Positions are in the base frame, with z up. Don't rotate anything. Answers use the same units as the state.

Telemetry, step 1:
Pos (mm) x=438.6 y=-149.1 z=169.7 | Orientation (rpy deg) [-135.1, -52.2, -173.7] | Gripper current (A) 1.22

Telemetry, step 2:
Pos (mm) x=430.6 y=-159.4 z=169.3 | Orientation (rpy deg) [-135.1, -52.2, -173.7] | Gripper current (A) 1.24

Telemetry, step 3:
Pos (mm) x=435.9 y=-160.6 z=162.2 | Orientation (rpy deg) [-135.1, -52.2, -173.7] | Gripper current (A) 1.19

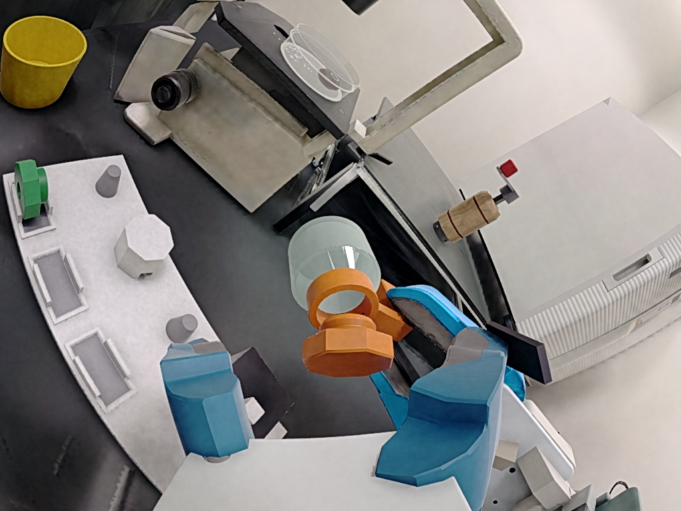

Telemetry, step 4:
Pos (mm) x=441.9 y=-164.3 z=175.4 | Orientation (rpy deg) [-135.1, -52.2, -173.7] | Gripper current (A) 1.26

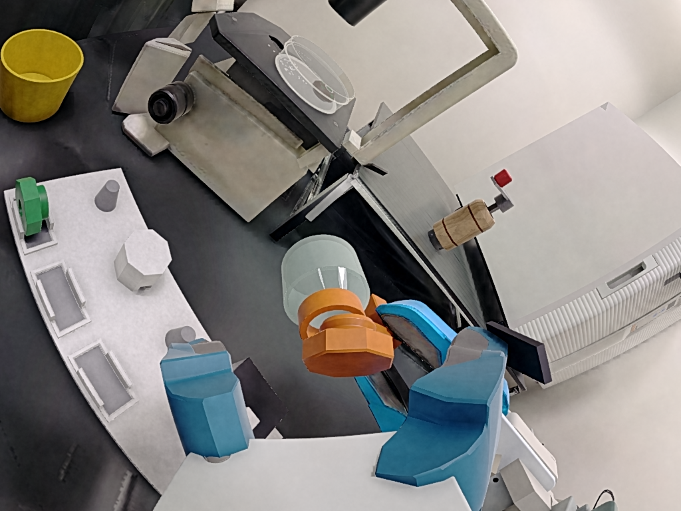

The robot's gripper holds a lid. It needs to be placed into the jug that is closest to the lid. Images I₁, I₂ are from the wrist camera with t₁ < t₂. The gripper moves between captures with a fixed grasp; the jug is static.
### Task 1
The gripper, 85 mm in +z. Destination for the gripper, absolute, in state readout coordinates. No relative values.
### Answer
x=441.9 y=-164.3 z=260.4
